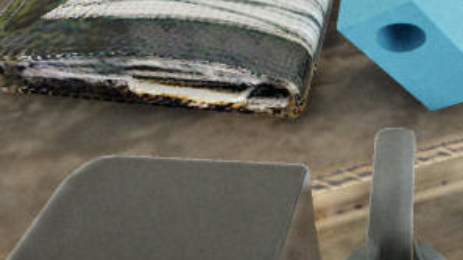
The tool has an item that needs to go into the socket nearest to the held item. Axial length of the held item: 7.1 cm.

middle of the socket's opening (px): (400, 37)
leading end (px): (395, 131)
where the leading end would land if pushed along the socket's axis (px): (400, 50)
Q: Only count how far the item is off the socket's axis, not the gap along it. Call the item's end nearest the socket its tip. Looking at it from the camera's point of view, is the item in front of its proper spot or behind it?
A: behind
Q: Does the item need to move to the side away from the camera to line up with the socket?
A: No
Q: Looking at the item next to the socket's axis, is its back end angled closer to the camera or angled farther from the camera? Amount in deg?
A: farther, 9 deg
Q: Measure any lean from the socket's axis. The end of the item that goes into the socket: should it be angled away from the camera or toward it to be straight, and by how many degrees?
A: Away from the camera, 9°
